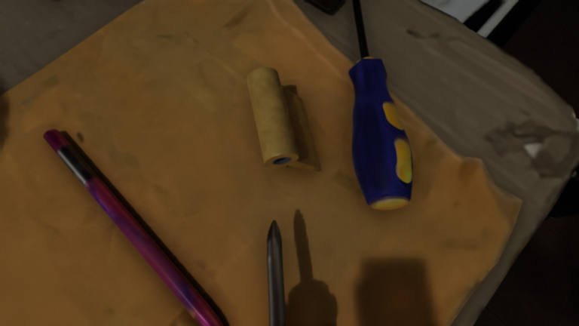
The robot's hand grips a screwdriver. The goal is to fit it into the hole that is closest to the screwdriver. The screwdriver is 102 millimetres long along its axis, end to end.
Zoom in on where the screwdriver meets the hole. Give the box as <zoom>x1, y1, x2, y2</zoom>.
<zoom>190, 90, 380, 280</zoom>
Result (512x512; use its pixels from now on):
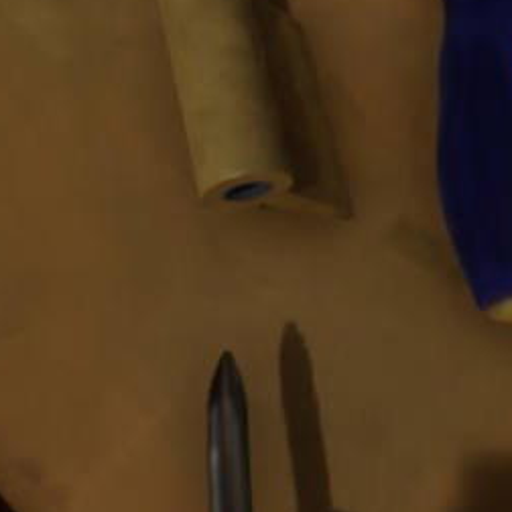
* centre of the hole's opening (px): (247, 191)
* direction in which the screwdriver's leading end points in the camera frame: [-0.04, -0.86, 0.51]
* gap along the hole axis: 26 mm
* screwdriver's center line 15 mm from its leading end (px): (228, 455)
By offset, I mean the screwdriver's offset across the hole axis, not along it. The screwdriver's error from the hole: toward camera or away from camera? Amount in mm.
Toward camera, 5 mm.
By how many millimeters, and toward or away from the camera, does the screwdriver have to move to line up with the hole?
5 mm away from the camera.
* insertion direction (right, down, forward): [-0.22, -0.92, 0.33]
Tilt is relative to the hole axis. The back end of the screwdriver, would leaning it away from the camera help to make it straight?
Yes
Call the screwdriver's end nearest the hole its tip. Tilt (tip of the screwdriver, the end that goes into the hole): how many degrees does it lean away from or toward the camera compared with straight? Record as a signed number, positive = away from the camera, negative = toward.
11°
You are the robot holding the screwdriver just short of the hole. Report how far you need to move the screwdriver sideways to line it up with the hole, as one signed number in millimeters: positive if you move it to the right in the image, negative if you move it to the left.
+9 mm
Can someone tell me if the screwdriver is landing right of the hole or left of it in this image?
It's landing left of it.
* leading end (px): (226, 351)
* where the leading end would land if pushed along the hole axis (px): (193, 191)
